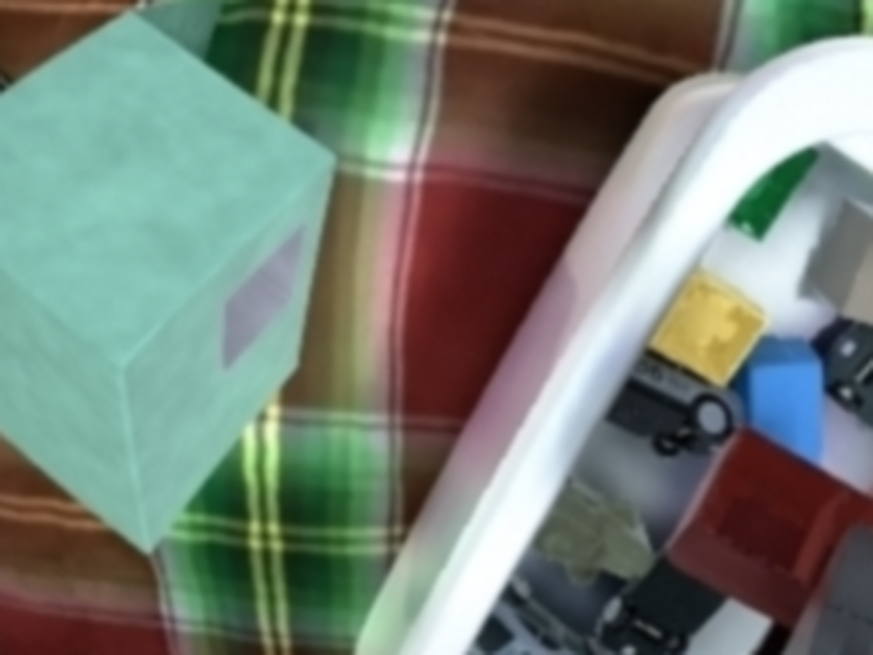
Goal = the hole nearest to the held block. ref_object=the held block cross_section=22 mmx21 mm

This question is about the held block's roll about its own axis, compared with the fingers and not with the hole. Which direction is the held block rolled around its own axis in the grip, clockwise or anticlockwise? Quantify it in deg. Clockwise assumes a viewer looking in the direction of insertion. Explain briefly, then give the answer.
Across its leading end, its midline runs from [672, 542] to [723, 444]
Square in the fingers, that would run from [681, 530] to [714, 457]
So it's rolled about 23° anticlockwise
=> anticlockwise, 23 degrees

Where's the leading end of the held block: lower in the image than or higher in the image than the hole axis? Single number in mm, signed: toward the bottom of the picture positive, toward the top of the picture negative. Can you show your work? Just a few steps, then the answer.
Leading end at [698, 492], hole at [261, 299]
Gap along the axis ≈ 85.2 mm
Pushed straight in, it lands at [293, 237]
Its miss has a component of 69.7 px toward the top of the picture
Scale that way ≈ 5.58 px/mm
Offset = 69.7 / 5.58 = 12.5 mm
=> -12.5

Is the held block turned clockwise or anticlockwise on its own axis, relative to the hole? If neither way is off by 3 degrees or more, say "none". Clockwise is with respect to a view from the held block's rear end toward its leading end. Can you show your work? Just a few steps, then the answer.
Across its leading end, its midline runs from [672, 542] to [723, 444]
Matched to the hole, that would run from [675, 538] to [720, 449]
So it's rolled about 10° anticlockwise
=> anticlockwise

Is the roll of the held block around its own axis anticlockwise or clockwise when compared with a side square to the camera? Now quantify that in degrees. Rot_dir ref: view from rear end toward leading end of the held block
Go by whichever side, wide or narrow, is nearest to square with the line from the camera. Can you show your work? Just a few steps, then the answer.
Across its leading end, its midline runs from [672, 542] to [723, 444]
Square to the camera, that would run from [667, 545] to [730, 438]
So it's rolled about 27° clockwise
=> clockwise, 27 degrees

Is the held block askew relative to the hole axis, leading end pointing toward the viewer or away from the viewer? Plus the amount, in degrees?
away, 5 degrees

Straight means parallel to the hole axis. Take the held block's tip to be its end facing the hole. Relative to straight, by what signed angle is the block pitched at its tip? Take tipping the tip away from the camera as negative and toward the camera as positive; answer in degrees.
-5°

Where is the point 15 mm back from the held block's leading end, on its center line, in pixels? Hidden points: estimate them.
[771, 534]

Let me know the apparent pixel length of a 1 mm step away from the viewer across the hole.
1.7

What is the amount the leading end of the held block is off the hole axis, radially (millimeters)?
12.9 mm
